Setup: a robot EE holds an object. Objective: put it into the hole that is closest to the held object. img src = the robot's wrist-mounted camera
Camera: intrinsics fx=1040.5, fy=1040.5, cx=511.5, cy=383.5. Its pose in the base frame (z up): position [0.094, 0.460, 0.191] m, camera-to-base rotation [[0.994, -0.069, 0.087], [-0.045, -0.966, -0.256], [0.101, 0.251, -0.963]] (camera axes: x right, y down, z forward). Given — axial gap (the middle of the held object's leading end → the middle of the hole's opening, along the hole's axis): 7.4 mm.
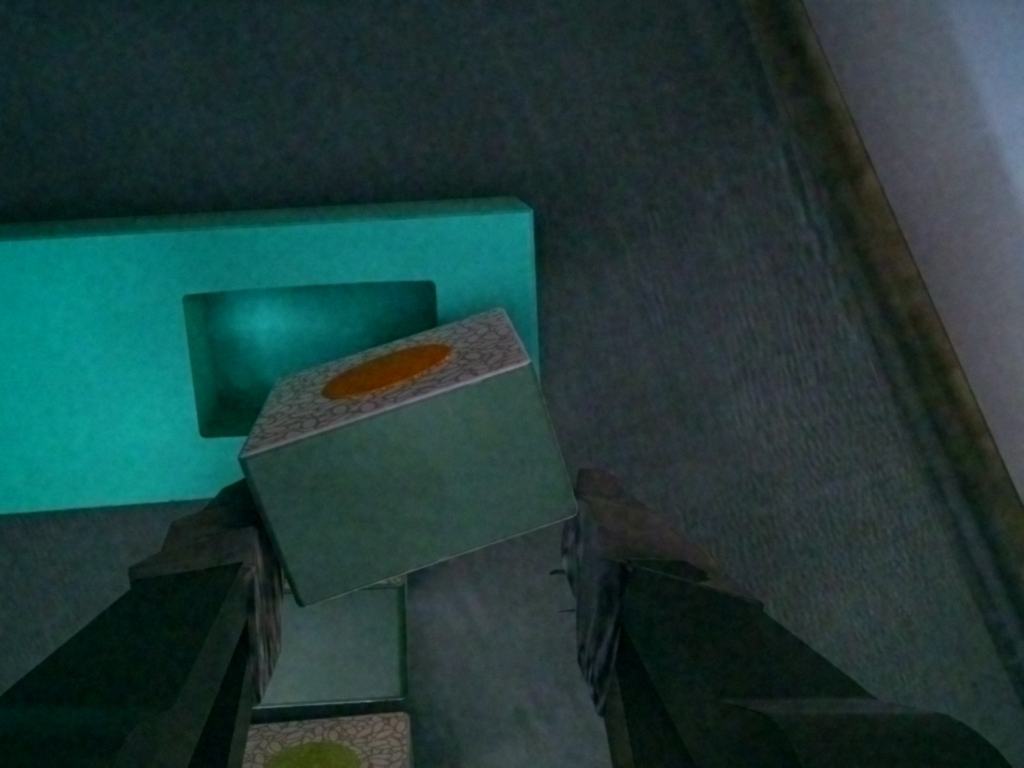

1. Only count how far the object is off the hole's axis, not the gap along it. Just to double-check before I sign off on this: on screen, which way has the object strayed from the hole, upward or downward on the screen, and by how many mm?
Downward, 5.7 mm
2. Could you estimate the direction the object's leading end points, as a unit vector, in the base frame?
[-0.01, 0.00, -1.00]
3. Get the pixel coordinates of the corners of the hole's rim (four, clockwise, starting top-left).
[181, 292], [435, 277], [444, 422], [200, 440]
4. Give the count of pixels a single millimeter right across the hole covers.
6.4
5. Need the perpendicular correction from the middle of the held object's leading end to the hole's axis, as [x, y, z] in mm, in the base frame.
[-14.4, 6.3, 0.0]
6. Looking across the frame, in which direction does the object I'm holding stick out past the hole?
To the right.
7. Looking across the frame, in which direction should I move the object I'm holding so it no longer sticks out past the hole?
To the left.
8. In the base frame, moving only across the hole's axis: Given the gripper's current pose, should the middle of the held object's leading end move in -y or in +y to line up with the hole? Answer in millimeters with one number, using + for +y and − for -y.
6.3
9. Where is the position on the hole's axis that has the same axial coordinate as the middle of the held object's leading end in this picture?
[312, 370]
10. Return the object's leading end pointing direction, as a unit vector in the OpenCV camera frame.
[-0.11, -0.25, 0.96]
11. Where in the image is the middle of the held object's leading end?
[410, 404]
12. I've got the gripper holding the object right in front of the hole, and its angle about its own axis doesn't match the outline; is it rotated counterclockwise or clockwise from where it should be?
It's rotated 15° counterclockwise from where it should be.
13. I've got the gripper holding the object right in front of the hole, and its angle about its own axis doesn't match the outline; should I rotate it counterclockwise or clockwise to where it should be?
Rotate it 15° clockwise.
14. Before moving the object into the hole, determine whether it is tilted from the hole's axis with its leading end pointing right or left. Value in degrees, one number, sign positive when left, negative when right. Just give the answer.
1
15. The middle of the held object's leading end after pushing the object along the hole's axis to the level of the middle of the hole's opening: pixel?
[410, 391]
